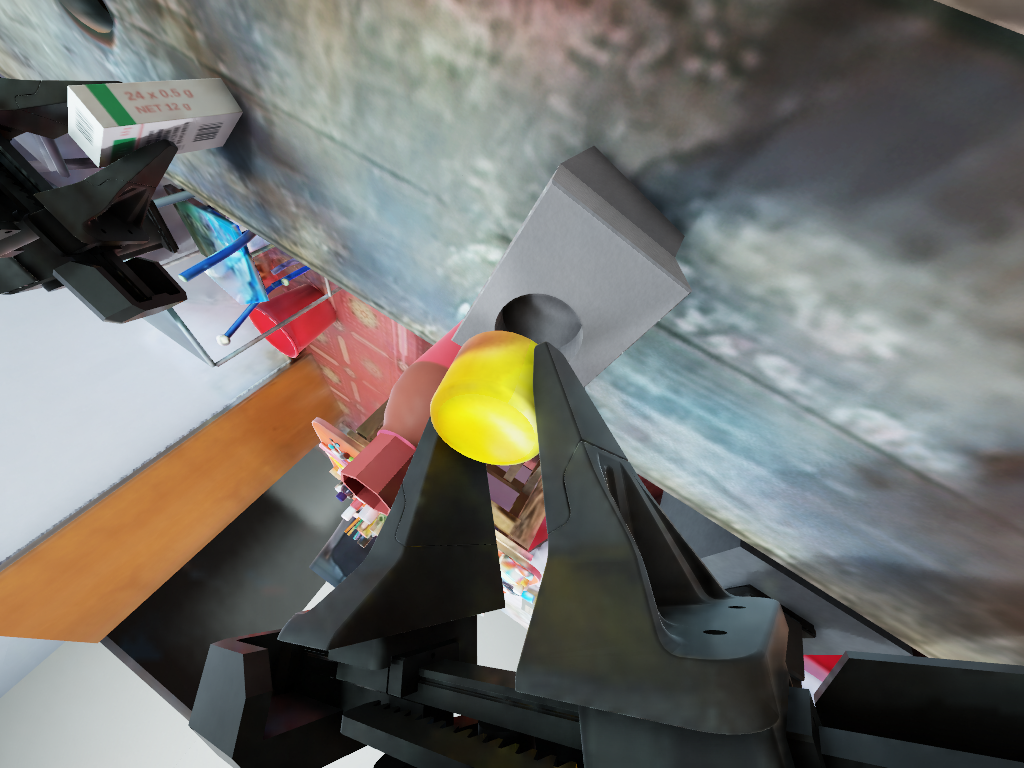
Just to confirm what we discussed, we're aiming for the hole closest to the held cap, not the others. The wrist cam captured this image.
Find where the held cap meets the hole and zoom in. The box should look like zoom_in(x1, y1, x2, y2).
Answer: zoom_in(410, 210, 650, 450)
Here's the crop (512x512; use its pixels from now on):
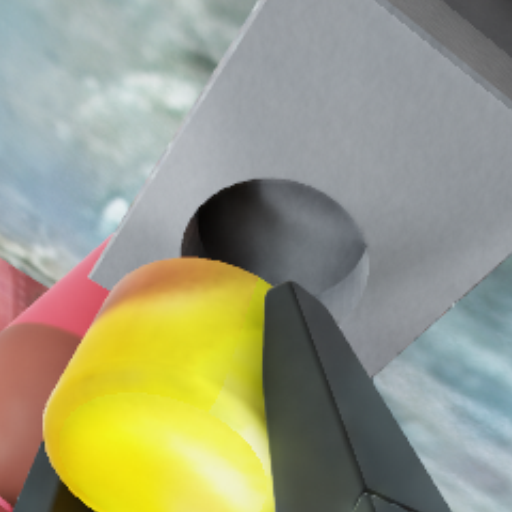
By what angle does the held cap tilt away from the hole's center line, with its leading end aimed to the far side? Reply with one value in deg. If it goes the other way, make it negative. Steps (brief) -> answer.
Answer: Leading end at (208, 343)
20 mm back along its center line: (174, 436)
If it were straight, that would be at (180, 432)
The difference has a component of 5.6 px to the far side
At about 5.13 px/mm, that's 5.6 / 5.13 = 1.1 mm
Its tail end leans asin(1.1 / 20) = 3° that way, so its leading end points to the near side
=> -3
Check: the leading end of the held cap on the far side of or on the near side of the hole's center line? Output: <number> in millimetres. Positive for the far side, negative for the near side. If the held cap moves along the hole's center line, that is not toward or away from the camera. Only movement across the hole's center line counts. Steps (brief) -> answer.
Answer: Leading end at (208, 343), hole at (272, 266)
Gap along the axis ≈ 28.2 mm
Pushed straight in, it lands at (237, 252)
Its miss has a component of 4.5 px to the near side
Scale that way ≈ 4.66 px/mm
Offset = 4.5 / 4.66 = 1.0 mm
=> -1.0
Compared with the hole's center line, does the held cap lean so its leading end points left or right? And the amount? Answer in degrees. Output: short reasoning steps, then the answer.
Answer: Leading end at (208, 343)
20 mm back along its center line: (174, 436)
If it were straight, that would be at (180, 432)
The difference has a component of 5.2 px left
At about 7.37 px/mm, that's 5.2 / 7.37 = 0.7 mm
Its tail end leans asin(0.7 / 20) = 2° that way, so its leading end points right
=> right, 2°
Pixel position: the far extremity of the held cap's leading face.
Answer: (191, 413)
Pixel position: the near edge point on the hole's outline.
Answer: (297, 181)
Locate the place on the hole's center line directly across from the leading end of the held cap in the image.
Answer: (250, 360)
